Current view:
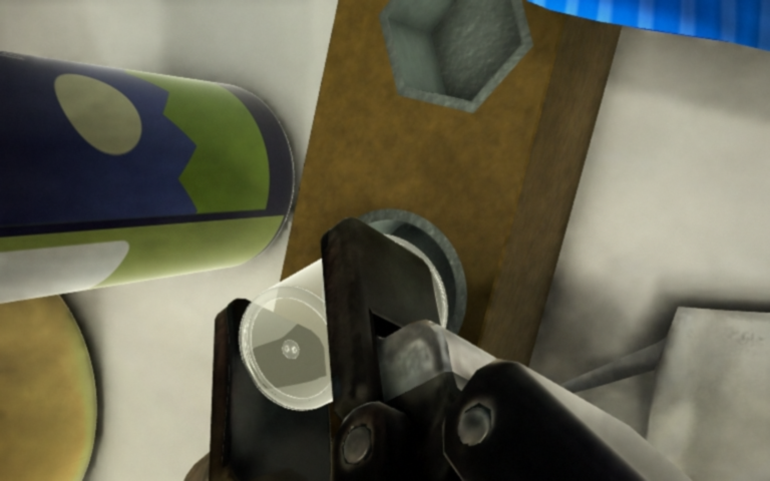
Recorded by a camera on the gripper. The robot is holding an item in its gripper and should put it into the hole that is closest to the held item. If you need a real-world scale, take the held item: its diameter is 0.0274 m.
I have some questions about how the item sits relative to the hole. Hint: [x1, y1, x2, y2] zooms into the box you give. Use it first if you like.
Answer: [230, 120, 570, 460]
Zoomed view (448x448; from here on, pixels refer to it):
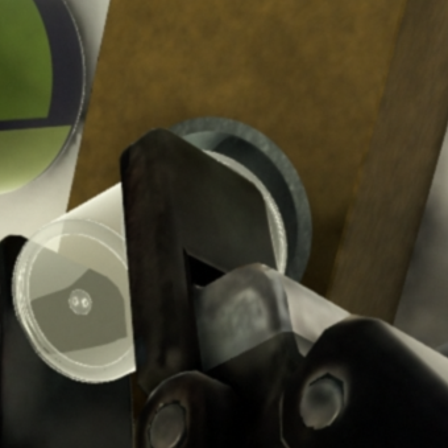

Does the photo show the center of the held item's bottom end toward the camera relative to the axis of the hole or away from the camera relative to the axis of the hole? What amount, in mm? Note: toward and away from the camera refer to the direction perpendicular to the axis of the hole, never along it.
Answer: Toward, 0.4 mm

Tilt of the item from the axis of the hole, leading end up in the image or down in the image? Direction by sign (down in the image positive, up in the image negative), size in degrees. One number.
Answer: -6

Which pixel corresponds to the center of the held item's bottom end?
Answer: (202, 240)

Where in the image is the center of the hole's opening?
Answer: (211, 224)

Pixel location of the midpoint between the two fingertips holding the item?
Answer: (119, 218)

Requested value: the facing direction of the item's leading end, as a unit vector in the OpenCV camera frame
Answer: [0.46, -0.16, 0.87]

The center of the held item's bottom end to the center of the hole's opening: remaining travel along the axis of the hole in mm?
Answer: 4.7 mm

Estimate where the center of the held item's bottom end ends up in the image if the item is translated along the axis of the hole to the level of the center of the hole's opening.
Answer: (217, 236)

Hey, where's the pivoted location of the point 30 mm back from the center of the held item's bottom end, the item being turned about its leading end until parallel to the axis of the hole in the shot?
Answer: (89, 272)
